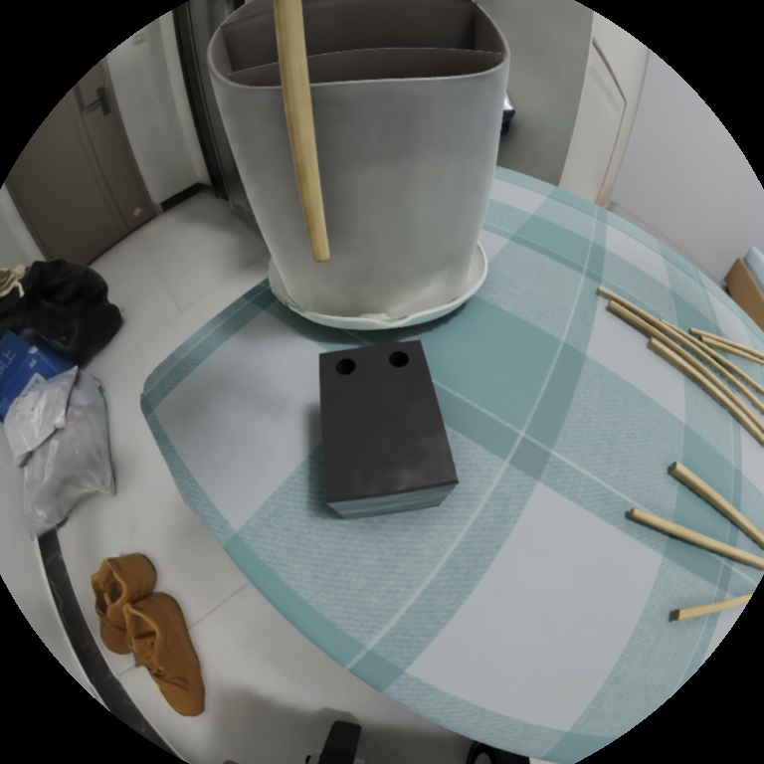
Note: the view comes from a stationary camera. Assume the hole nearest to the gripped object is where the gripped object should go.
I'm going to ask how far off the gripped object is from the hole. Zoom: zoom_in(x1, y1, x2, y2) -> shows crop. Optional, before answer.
zoom_in(140, 110, 470, 440)
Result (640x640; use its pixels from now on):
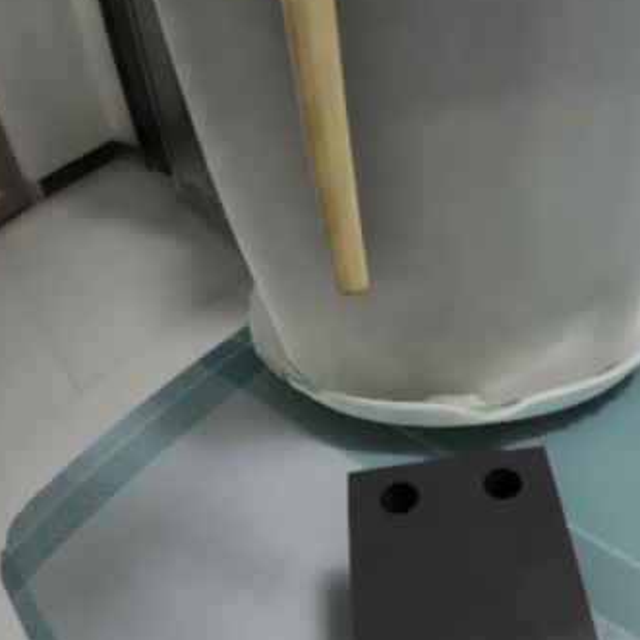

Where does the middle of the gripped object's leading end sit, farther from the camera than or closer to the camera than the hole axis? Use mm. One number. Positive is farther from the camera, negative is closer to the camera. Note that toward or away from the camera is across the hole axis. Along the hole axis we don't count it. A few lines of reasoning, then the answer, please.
Bottom at x=353, y=294, hole at x=399, y=497
Gap along the axis ≈ 33.6 mm
Pushed straight in, it lands at x=396, y=489
Its miss has a component of 8.4 px farther from the camera
Scale that way ≈ 5.44 px/mm
Offset = 8.4 / 5.44 = 1.5 mm
So: 1.5

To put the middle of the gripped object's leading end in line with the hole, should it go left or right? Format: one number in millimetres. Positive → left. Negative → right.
-0.1

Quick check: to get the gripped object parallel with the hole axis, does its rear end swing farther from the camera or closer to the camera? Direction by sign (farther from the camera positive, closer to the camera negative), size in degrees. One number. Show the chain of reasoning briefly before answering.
If it were straight, the gripped object would be seen about 58° from end-on
It's seen about 71° from end-on
Its rear end leans 71 - 58 = 13° farther from the camera, so its bottom points closer to the camera
So: -13
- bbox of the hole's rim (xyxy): [379, 482, 418, 514]
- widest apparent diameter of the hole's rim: 40 px
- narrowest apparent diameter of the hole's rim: 31 px
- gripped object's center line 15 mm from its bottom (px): x=329, y=153
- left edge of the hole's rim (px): x=379, y=502
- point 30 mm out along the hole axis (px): x=361, y=329
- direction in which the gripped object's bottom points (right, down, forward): [0.07, 0.72, 0.70]
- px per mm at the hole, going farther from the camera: 5.5
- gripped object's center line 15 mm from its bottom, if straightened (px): x=327, y=161
